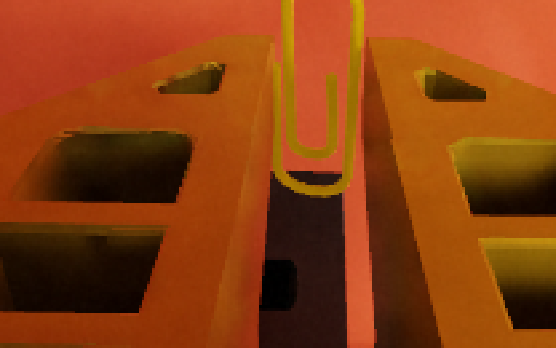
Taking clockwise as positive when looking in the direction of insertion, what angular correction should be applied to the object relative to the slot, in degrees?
-10°
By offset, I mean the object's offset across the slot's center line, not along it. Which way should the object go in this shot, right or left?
It should go left.
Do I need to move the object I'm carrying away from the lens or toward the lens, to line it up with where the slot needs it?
I need to move it toward the lens.
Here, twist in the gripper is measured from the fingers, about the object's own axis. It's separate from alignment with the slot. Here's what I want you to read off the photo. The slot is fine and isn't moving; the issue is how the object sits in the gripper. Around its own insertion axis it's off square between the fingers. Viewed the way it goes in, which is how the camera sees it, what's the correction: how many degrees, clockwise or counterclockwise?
10 degrees counterclockwise
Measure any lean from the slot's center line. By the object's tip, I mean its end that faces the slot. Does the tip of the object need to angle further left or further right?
Further left
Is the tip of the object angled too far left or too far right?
Too far right
